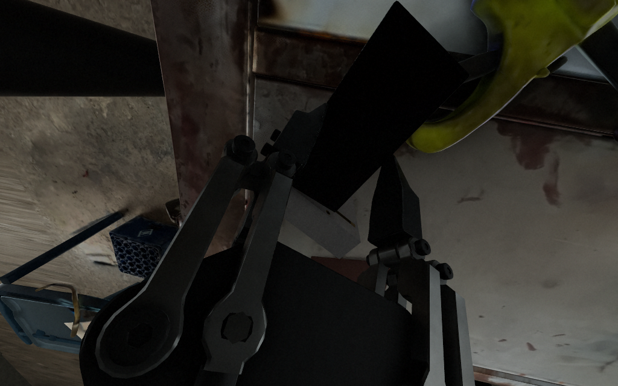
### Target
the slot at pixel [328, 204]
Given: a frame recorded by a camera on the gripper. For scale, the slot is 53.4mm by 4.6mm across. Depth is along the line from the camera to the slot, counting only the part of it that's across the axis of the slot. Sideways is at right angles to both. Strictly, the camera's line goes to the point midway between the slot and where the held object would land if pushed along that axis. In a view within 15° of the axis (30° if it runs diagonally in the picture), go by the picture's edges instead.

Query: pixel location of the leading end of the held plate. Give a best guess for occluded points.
[307, 194]
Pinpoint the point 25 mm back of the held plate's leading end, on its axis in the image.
[327, 170]
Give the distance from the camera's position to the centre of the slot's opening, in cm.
17.8 cm
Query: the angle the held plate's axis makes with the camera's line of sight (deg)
59.9
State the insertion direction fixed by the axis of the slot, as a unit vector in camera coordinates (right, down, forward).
[-0.63, 0.67, 0.40]
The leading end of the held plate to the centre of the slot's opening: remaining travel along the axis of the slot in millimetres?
5 mm
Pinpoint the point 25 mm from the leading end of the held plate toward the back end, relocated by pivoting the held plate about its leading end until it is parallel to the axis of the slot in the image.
[329, 170]
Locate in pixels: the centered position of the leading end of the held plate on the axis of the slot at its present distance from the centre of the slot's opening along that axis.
[332, 201]
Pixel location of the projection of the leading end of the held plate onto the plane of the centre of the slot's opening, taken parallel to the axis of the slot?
[302, 199]
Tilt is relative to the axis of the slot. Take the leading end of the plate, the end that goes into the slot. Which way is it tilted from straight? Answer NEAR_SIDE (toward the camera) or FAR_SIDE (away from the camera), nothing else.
FAR_SIDE
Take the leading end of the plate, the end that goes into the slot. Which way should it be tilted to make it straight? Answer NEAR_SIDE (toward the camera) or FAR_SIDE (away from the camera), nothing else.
NEAR_SIDE
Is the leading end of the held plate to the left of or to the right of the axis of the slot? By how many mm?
18 mm left
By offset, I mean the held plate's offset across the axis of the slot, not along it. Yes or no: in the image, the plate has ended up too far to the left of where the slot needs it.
Yes
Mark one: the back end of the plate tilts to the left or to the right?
left
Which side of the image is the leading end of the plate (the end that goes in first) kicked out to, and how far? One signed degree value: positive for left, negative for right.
-2.8°
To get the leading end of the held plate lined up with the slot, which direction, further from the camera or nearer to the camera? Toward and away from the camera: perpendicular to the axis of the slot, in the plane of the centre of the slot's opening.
Further
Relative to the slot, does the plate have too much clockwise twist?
No.
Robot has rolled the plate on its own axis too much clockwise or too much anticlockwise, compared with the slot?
anticlockwise
